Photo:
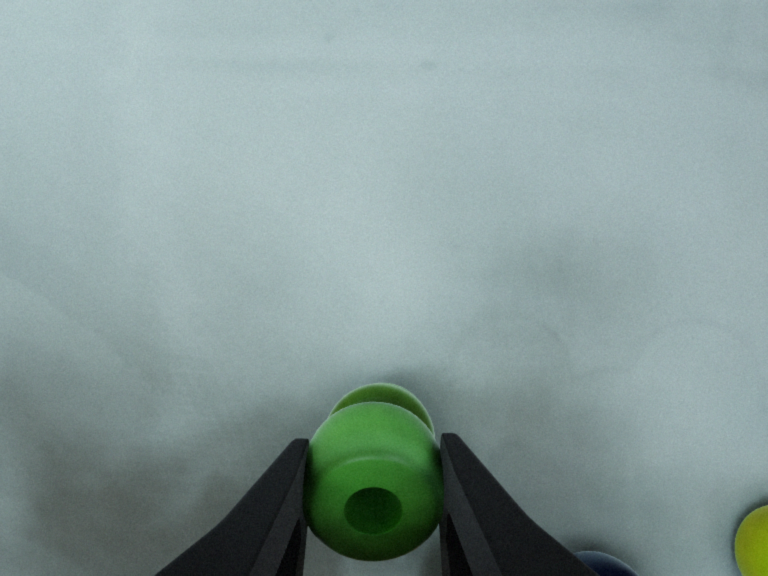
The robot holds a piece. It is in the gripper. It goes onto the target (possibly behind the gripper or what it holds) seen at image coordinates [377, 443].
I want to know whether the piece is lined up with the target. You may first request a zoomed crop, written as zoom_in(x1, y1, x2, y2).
zoom_in(280, 300, 510, 530)
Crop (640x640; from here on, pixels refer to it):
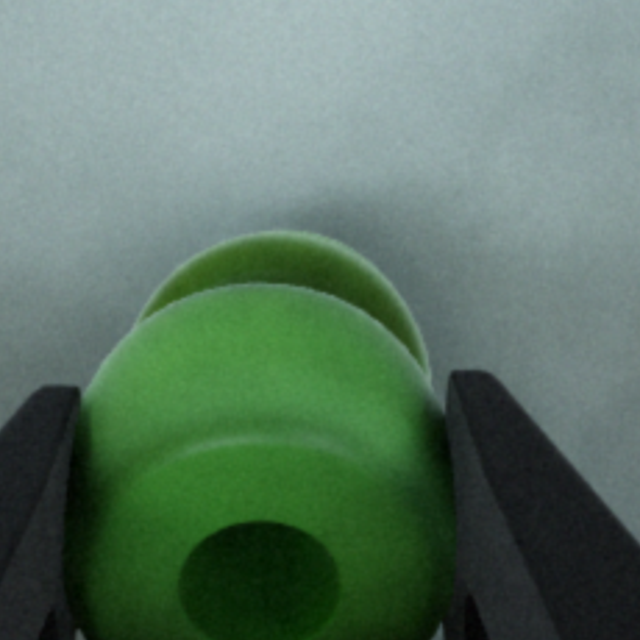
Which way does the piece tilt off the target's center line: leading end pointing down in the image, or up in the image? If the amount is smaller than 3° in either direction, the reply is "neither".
up
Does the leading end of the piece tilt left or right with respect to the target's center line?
left
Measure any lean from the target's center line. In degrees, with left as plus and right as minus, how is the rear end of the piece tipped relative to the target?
-2.8°
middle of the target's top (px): (271, 398)
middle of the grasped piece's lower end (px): (260, 419)
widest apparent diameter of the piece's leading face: 333 px
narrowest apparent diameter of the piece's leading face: 282 px
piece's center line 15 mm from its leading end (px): (259, 553)
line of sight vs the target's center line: 6.1°
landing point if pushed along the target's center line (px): (269, 401)
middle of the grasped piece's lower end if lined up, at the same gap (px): (262, 417)
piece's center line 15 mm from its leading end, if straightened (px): (247, 444)
